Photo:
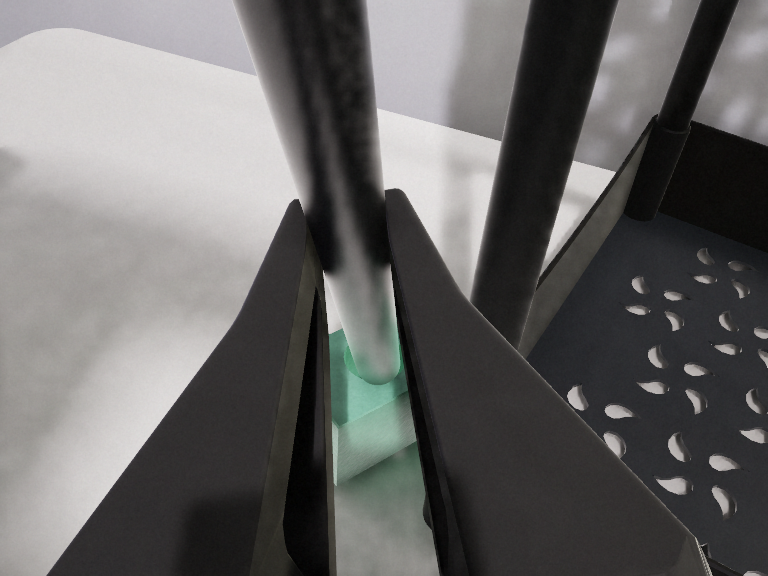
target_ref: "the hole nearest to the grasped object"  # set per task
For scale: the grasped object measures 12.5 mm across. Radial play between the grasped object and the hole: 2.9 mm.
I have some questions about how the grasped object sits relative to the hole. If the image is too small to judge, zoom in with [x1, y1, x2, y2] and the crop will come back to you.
[260, 230, 490, 460]
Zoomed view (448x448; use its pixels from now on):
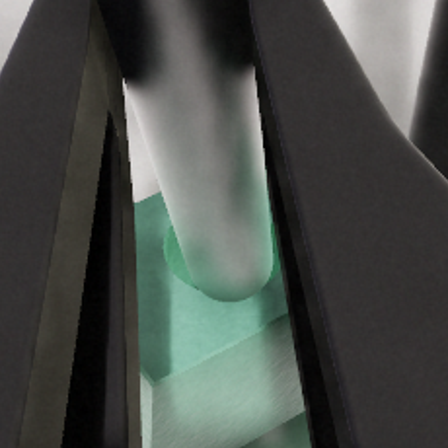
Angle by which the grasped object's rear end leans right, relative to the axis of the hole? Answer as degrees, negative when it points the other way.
-4
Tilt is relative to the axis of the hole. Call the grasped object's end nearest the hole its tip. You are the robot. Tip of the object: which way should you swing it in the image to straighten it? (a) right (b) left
b
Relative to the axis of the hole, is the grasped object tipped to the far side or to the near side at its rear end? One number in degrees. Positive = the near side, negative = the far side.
27
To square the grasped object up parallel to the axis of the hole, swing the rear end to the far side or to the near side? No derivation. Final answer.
Far side
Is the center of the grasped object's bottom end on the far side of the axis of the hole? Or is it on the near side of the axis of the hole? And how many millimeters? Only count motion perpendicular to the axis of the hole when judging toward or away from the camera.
5.6 mm to the near side
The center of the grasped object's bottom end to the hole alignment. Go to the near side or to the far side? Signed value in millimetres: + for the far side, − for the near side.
5.6
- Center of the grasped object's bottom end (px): [230, 261]
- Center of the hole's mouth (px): [223, 247]
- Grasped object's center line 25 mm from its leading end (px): [220, 214]
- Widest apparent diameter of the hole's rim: 121 px
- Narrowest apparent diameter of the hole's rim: 91 px
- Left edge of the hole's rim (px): [163, 242]
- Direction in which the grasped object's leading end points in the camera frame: [0.04, 0.35, 0.94]
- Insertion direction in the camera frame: [-0.06, 0.73, 0.68]
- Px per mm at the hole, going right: 6.6
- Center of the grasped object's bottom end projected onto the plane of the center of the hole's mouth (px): [229, 277]
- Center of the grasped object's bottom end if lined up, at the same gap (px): [225, 232]
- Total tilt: 27 degrees
